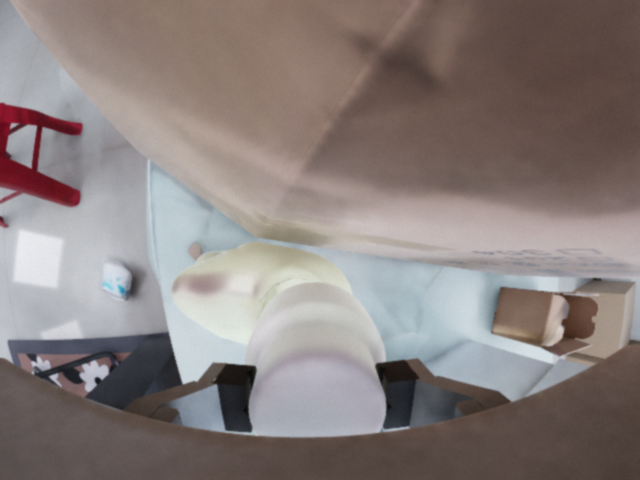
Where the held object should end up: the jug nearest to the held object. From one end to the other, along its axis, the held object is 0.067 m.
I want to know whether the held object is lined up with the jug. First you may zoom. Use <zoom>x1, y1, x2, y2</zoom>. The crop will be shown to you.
<zoom>160, 200, 420, 460</zoom>
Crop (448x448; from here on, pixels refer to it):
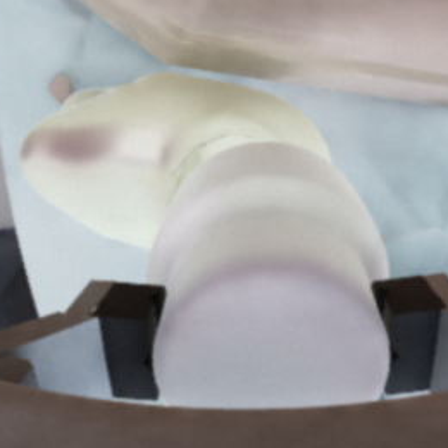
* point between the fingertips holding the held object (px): (269, 313)
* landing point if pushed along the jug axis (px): (239, 206)
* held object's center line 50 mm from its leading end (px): (270, 325)
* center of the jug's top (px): (237, 203)
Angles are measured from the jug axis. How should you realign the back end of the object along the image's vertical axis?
Tilt it up
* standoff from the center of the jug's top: 40 mm
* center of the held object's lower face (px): (265, 237)
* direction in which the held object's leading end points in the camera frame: [-0.03, 0.00, 1.00]
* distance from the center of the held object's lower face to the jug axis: 1 mm
